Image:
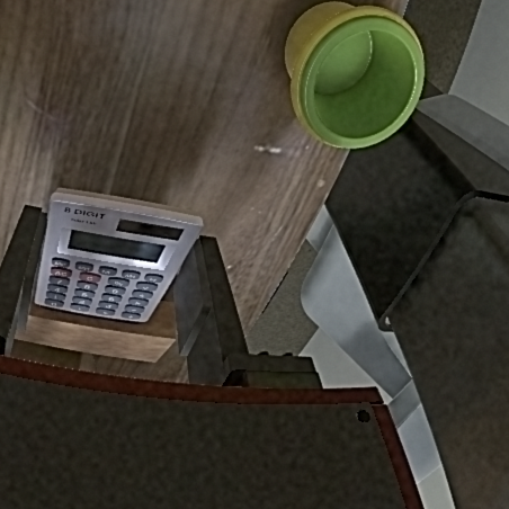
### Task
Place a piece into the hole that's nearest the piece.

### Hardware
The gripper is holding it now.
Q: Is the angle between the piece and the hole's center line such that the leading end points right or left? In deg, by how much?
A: left, 1°
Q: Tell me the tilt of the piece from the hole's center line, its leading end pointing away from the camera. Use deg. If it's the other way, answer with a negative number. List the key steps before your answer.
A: If it were straight, the piece would be seen about 22° from end-on
It's seen about 26° from end-on
Its back end leans 26 - 22 = 4° farther from the camera, so its leading end points closer to the camera
So: -4
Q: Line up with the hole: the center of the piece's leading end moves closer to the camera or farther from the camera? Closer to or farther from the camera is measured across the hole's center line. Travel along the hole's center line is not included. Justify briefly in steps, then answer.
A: Leading end at (90, 309), hole at (91, 308)
Gap along the axis ≈ 8.2 mm
Pushed straight in, it lands at (88, 315)
Its miss has a component of 7.7 px closer to the camera
Scale that way ≈ 1.82 px/mm
Offset = 7.7 / 1.82 = 4.2 mm
So: farther
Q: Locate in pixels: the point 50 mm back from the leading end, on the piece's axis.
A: (110, 258)
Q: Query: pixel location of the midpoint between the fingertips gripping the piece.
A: (114, 252)
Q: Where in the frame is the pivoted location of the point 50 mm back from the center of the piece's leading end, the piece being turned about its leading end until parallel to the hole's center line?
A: (106, 265)
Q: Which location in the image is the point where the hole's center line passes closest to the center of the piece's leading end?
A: (93, 302)
